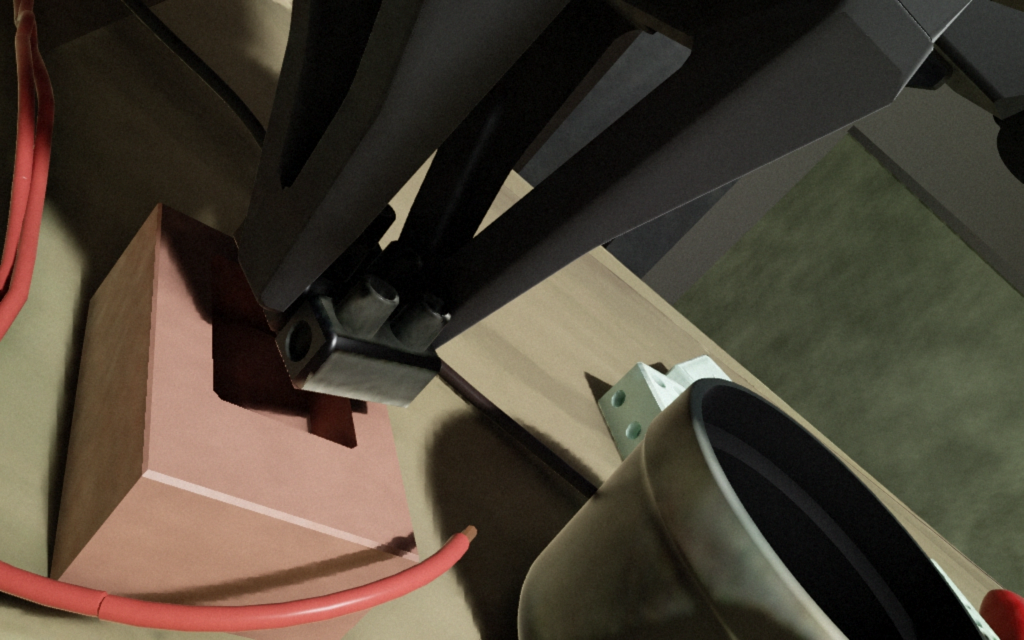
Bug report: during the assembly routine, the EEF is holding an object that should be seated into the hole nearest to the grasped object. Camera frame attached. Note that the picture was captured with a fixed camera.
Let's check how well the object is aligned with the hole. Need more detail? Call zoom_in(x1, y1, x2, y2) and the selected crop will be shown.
zoom_in(90, 100, 450, 460)
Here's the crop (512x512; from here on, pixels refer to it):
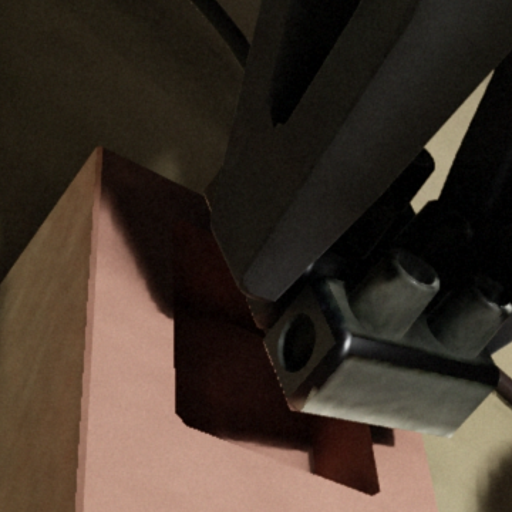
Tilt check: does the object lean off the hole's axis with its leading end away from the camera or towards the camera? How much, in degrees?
1 degree away
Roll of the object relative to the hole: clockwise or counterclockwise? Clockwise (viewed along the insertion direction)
Counterclockwise
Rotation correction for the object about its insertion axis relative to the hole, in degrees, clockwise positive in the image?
+16
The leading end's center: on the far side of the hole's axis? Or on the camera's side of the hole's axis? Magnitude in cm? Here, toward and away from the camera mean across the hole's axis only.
0.02 cm to the camera's side
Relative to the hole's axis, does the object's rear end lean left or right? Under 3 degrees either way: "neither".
neither
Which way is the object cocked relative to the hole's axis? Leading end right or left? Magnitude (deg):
0 degrees
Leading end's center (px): (322, 318)
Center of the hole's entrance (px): (272, 351)
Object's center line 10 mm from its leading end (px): (377, 251)
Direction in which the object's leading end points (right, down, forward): [-0.63, 0.68, 0.37]
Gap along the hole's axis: 0.69 cm
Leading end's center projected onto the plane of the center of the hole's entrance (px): (285, 362)
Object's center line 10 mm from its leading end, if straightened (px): (378, 250)
